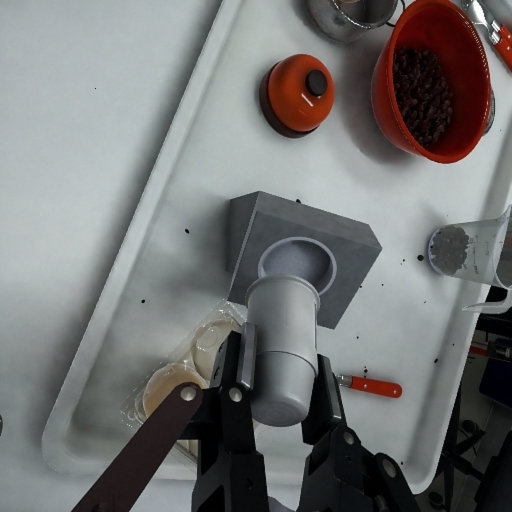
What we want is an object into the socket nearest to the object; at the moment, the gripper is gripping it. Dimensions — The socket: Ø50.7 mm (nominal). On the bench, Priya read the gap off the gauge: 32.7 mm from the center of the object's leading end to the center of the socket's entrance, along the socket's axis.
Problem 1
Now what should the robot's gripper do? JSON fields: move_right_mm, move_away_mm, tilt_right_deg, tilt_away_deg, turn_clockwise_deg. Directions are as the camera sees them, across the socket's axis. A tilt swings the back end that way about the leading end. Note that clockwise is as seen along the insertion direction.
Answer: {"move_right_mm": 10.7, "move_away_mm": 0.4, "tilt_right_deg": 3, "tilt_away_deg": -5, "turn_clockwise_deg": 0}
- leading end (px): (282, 301)
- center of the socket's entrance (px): (296, 271)
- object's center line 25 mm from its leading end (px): (280, 332)
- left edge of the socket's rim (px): (261, 273)
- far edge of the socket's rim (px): (297, 299)
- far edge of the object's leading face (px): (284, 325)
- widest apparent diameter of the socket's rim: 72 px
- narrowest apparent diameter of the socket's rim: 59 px
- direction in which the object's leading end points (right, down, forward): [0.11, -0.59, 0.80]
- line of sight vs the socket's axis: 34°
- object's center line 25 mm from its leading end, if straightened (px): (282, 329)
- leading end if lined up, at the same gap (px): (299, 300)
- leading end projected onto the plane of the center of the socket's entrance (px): (281, 271)
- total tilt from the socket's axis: 6°
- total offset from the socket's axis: 10.7 mm
